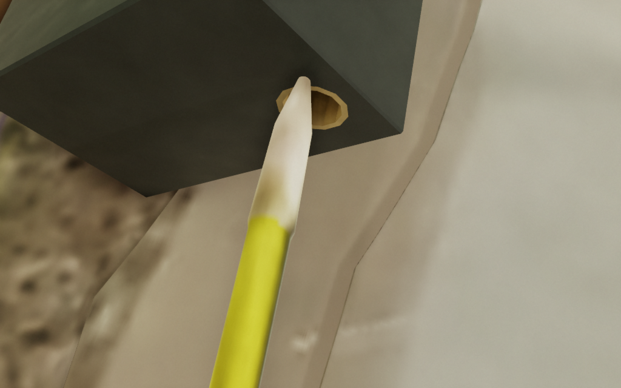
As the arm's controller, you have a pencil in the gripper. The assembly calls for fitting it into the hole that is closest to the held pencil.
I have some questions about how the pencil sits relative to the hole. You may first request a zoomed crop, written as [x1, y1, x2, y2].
[170, 0, 490, 320]
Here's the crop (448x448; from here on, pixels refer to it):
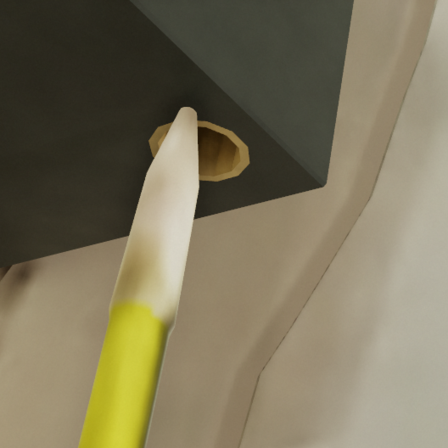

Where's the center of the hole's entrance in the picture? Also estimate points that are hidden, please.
(199, 151)

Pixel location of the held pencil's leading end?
(188, 112)

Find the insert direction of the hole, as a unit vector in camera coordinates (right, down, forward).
[0.18, -0.88, 0.45]

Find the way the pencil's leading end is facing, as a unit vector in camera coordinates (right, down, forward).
[0.18, -0.88, 0.44]

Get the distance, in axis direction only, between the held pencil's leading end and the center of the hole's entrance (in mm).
0.8 mm

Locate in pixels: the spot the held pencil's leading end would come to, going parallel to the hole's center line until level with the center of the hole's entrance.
(189, 106)

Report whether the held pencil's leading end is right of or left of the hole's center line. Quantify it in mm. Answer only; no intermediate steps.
left, 2.1 mm

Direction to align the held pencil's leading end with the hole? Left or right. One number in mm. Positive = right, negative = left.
2.1

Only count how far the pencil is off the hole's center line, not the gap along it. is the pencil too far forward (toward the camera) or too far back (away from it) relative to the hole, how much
too far forward, 7.9 mm

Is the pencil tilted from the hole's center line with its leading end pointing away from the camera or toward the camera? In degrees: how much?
0°
